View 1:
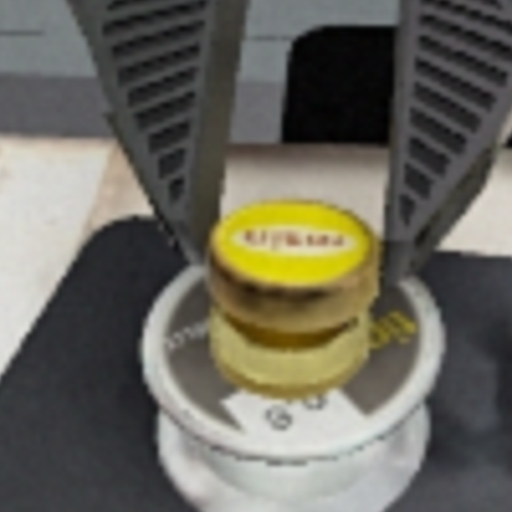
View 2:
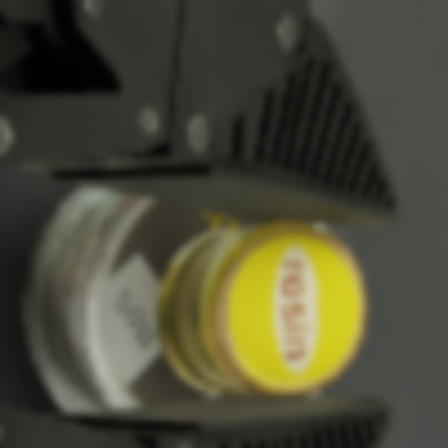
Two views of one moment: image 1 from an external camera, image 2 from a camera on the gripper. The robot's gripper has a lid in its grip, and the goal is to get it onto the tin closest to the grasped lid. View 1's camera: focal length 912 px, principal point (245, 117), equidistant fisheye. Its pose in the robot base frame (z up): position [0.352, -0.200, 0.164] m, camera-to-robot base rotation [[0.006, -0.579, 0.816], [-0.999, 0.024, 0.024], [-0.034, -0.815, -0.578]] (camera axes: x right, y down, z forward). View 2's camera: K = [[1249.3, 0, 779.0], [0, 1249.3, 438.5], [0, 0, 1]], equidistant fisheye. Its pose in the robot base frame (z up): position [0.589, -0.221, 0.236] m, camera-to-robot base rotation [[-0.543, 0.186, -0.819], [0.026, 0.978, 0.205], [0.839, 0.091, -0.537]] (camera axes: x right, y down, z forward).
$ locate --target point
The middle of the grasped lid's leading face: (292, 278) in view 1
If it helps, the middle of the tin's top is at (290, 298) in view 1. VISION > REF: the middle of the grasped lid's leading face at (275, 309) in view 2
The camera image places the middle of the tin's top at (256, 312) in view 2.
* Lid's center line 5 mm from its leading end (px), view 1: (293, 254)
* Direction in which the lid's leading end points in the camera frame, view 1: [0.00, 0.90, 0.43]
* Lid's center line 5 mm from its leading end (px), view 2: (287, 309)
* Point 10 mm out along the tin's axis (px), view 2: (287, 313)
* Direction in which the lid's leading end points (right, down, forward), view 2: [-0.73, -0.09, 0.68]
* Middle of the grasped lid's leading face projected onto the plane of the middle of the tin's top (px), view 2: (258, 309)
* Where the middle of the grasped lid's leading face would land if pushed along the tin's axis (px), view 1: (292, 300)
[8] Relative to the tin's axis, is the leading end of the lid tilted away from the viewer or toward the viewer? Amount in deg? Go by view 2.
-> Away, 10 degrees
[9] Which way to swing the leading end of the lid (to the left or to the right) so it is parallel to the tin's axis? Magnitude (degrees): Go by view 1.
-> Right, 2 degrees
